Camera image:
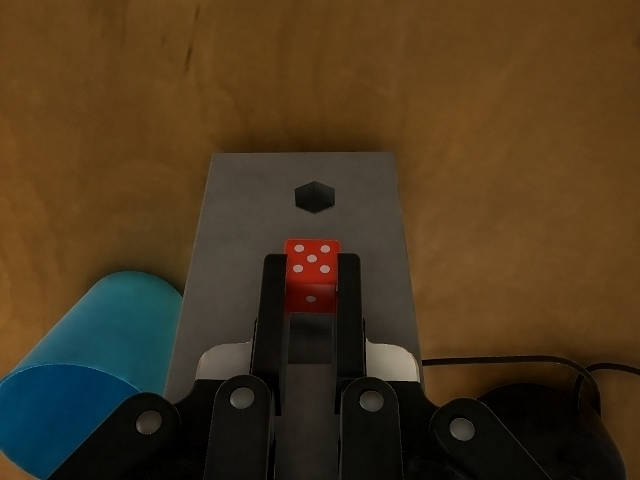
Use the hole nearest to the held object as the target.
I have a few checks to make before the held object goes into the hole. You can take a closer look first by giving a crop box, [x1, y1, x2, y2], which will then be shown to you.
[230, 240, 410, 420]
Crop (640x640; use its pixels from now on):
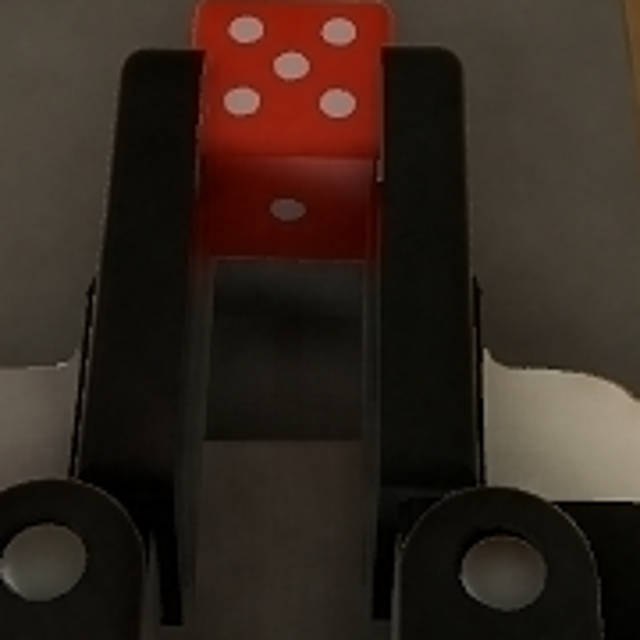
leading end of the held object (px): (290,188)
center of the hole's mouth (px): (293,347)
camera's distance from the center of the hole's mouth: 17.3 cm
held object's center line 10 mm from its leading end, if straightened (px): (287,111)
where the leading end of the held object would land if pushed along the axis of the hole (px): (296,315)
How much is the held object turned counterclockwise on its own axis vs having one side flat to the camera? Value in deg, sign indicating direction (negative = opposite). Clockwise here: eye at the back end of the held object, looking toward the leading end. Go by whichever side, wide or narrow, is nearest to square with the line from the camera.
-1.6
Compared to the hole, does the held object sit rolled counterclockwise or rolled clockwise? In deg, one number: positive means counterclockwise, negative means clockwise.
-1.1
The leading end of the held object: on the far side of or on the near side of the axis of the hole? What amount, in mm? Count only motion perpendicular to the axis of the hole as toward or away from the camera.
3.2 mm to the far side
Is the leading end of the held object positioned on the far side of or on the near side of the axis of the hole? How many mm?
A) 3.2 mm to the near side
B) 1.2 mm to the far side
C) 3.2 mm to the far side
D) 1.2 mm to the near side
C
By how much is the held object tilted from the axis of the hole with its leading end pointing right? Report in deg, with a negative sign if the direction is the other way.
-1.7
